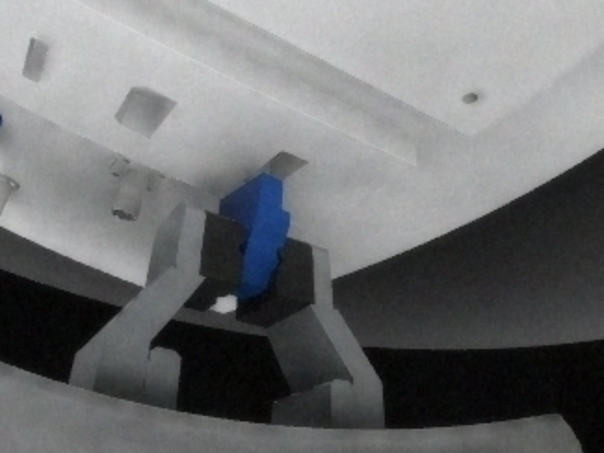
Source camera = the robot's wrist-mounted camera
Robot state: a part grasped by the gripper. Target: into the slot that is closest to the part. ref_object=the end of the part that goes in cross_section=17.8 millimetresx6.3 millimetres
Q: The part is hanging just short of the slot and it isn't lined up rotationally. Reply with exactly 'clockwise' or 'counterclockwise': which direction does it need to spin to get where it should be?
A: counterclockwise

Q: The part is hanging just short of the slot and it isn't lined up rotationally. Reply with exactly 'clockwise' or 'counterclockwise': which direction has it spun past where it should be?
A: clockwise

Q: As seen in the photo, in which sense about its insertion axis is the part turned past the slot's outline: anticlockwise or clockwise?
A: clockwise

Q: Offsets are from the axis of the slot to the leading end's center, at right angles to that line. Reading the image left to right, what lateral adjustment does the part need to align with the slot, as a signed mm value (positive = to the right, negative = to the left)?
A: +5.0 mm

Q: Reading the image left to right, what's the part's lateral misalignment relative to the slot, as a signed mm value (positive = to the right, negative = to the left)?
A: -5.0 mm

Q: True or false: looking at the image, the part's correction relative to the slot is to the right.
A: True

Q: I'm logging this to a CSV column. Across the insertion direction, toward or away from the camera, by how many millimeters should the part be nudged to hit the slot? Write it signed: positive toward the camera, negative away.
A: -1.9

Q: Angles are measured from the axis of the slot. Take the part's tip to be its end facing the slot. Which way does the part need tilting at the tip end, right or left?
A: Right

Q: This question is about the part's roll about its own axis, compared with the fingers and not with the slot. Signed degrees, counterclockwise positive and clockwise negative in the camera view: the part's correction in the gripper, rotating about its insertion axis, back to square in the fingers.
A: 7°

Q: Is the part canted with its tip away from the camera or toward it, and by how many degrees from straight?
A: Tip away from the camera, 4°
